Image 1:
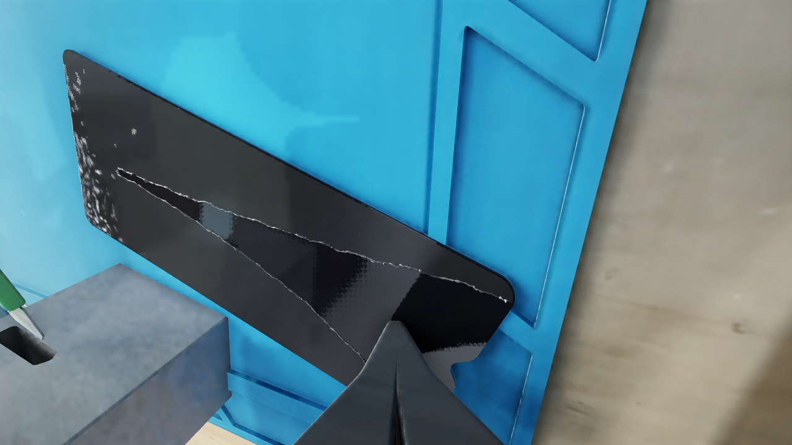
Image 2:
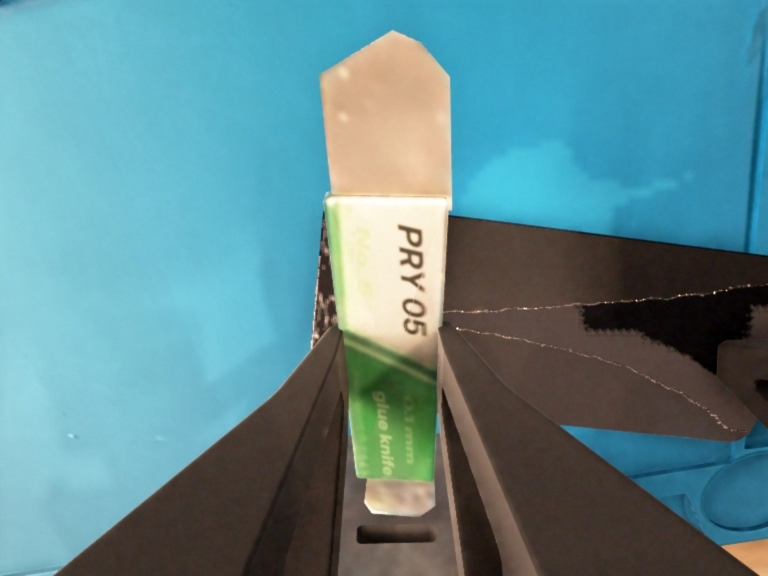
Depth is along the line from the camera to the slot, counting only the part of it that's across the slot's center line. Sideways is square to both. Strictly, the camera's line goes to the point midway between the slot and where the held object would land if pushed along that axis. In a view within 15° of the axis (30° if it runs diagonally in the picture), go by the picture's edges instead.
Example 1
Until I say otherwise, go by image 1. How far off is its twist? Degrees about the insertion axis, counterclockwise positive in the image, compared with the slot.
-3
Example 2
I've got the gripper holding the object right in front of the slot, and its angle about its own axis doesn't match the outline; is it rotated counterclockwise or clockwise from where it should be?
It's rotated 3° clockwise from where it should be.
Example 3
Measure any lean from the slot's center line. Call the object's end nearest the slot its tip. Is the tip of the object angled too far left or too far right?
Too far right
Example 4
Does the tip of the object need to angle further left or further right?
Further left
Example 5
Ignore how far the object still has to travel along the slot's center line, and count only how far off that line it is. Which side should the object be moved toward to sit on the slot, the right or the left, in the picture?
left
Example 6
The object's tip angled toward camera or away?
away
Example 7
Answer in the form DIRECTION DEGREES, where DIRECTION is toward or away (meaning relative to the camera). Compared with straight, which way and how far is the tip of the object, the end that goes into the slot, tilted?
away 2
